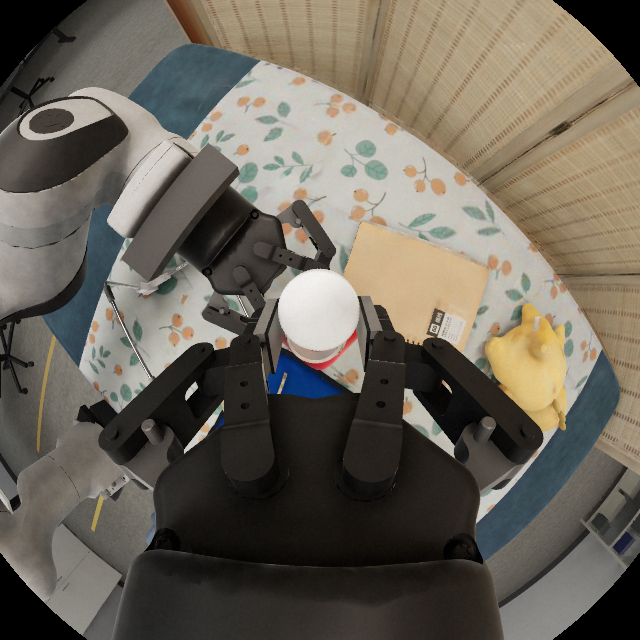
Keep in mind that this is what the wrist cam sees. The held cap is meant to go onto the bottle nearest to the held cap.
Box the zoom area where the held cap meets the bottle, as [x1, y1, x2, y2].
[230, 220, 430, 420]
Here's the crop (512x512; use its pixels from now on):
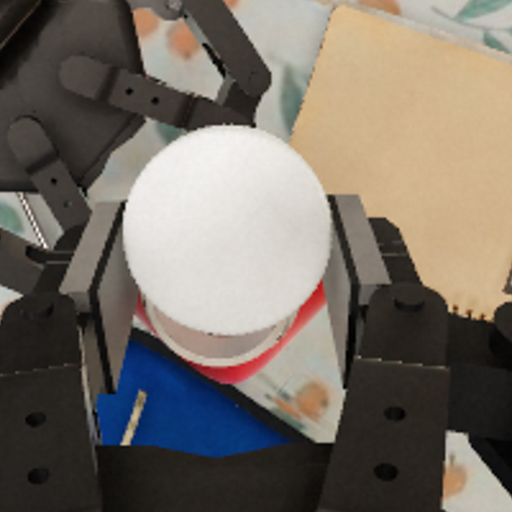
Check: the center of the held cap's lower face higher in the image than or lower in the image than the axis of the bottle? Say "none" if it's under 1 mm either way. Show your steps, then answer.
Leading end at x=229, y=221, bottle at x=218, y=296
Gap along the axis ≈ 6.1 mm
Pushed straight on, it lands at x=230, y=219
Its miss has a component of 76.7 px up in the image
Scale that way ≈ 4.49 px/mm
Offset = 76.7 / 4.49 = 17.1 mm
=> Higher
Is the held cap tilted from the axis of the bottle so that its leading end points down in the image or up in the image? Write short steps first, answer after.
Leading end at x=229, y=221
10 mm back along its center line: x=227, y=229
If it were straight, that would be at x=227, y=224
The difference has a component of 5.5 px down in the image
At about 5.05 px/mm, that's 5.5 / 5.05 = 1.1 mm
Its back end leans asin(1.1 / 10) = 6° that way, so its leading end points up in the image
=> Up
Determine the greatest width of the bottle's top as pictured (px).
148 px
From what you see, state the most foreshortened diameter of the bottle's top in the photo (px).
144 px
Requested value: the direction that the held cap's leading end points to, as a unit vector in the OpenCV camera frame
[0.02, -0.22, 0.98]
